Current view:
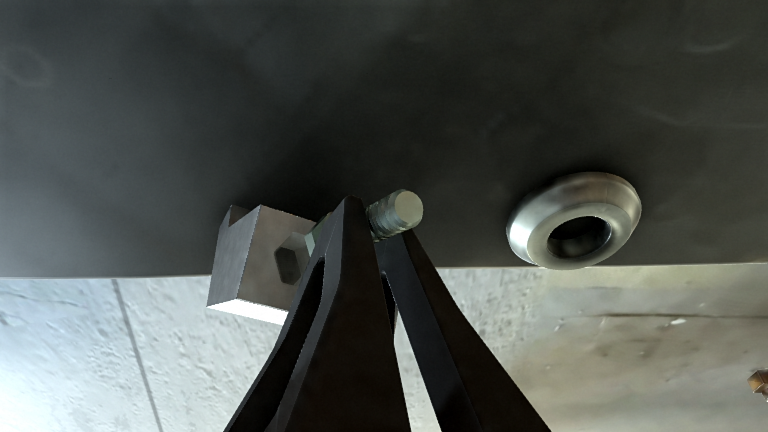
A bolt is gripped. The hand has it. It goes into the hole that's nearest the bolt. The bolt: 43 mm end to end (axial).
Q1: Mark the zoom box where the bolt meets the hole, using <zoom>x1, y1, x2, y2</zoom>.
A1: <zoom>230, 120, 450, 340</zoom>
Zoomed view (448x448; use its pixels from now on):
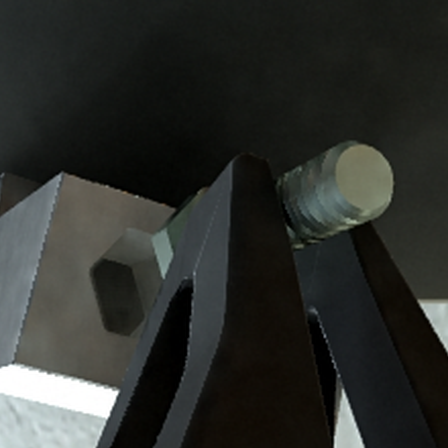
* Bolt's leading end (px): (204, 254)
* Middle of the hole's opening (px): (145, 286)
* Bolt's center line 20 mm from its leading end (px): (268, 223)
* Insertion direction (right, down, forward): [-0.46, 0.19, 0.87]
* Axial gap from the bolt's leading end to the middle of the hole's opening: 13.8 mm
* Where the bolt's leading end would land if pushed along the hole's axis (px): (167, 268)
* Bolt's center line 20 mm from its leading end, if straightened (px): (270, 229)
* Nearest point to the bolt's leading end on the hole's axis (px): (182, 273)

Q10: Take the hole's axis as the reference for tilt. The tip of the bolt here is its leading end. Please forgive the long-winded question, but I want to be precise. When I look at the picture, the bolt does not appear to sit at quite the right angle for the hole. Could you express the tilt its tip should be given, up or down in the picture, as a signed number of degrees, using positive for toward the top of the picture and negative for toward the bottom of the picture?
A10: +2°

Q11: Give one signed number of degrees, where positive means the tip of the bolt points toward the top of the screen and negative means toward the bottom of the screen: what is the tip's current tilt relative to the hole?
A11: -2

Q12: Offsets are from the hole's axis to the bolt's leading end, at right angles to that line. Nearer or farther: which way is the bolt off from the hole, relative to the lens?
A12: Farther

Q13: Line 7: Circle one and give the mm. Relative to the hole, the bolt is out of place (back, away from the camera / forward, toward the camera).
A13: Back, away from the camera, 3.9 mm
